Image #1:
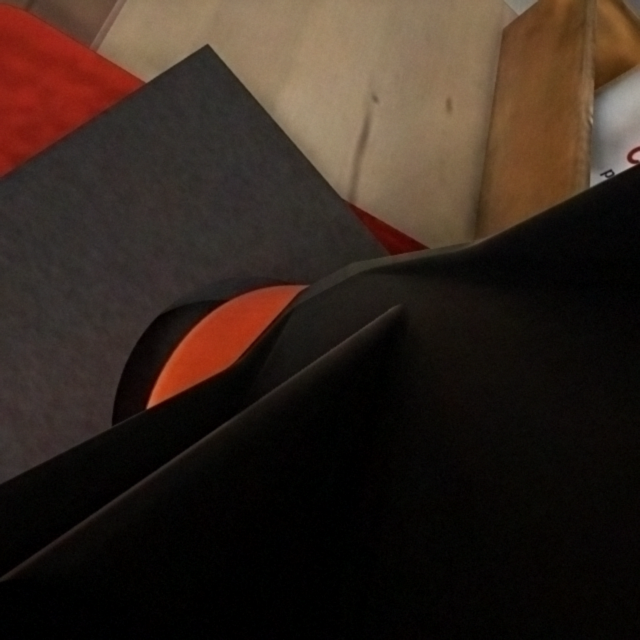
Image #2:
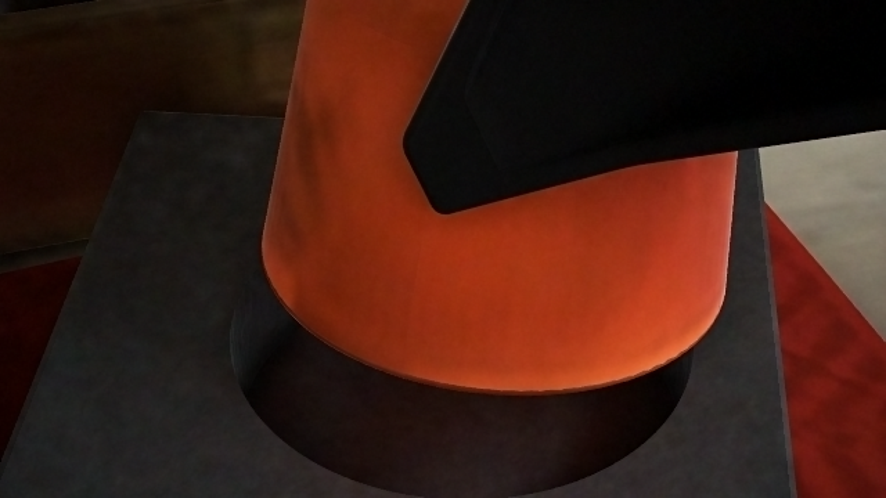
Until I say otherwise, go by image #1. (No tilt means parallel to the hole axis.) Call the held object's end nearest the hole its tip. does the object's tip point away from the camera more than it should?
no

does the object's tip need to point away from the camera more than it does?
yes

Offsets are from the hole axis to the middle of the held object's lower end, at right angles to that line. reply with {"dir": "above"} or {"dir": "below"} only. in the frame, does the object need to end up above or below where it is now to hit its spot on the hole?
{"dir": "above"}

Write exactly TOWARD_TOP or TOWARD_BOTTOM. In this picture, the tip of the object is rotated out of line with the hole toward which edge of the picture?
TOWARD_TOP
